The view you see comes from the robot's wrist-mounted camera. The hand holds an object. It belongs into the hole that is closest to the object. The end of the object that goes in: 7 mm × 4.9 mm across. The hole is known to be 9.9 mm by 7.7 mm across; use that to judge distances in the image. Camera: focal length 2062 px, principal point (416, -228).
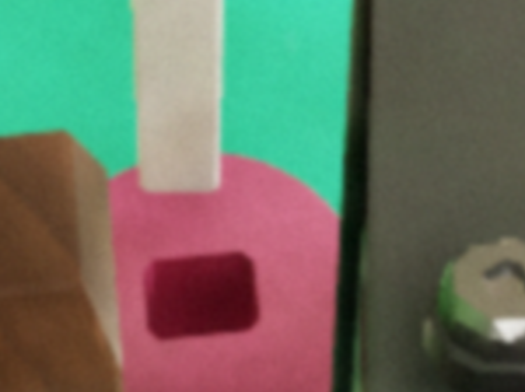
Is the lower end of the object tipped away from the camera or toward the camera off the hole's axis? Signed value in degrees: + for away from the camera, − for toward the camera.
0.1
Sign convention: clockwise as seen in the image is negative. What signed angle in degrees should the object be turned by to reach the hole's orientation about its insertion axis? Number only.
6.4
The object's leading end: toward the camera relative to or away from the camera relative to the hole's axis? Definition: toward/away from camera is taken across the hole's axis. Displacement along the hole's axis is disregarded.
Away
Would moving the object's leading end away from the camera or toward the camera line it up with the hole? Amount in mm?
Toward, 8 mm
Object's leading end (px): (179, 180)
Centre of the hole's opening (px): (201, 295)
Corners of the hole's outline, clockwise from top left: (142, 261), (252, 250), (261, 329), (147, 341)
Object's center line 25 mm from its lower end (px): (178, 19)
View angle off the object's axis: 30.1 degrees
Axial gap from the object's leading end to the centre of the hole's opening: 6 mm
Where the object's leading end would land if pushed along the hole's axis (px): (179, 212)
